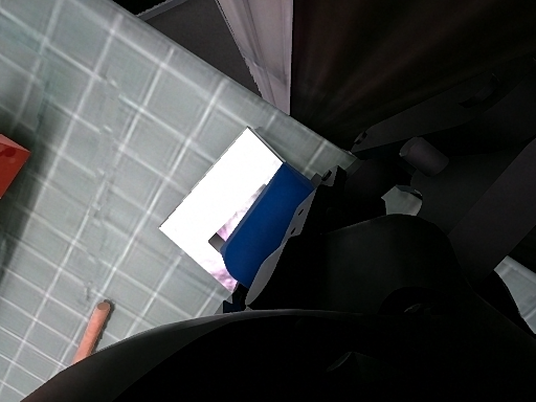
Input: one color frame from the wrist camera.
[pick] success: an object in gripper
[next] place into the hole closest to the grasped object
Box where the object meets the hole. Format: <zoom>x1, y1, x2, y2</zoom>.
<zoom>150, 112, 440, 402</zoom>
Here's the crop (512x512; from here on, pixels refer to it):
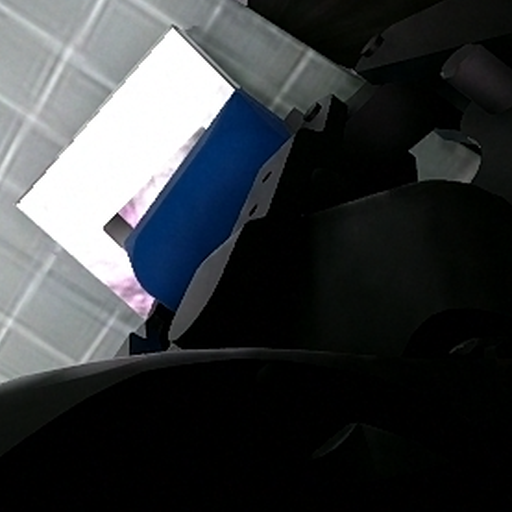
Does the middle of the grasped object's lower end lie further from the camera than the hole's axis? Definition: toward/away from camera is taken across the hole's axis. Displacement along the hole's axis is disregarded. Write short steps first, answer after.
Leading end at [253, 196], hole at [204, 230]
Gap along the axis ≈ 5.5 mm
Pushed straight in, it lands at [252, 192]
Its miss has a component of 44.0 px nearer to the camera
Scale that way ≈ 2.2 px/mm
Offset = 44.0 / 2.2 = 20.0 mm
So: No
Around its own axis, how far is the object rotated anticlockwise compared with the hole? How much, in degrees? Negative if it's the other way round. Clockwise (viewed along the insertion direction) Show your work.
Across its leading end, its midline runs from [190, 150] to [314, 241]
Matched to the hole, that would run from [197, 142] to [307, 248]
So it's rolled about 8° anticlockwise
So: +8
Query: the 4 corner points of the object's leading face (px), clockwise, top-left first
[237, 85], [366, 182], [267, 295], [147, 209]
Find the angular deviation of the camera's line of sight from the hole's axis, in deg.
24°
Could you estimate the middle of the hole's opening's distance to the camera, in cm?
17.5 cm
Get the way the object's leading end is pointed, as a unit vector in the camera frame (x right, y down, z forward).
[0.09, -0.21, 0.97]
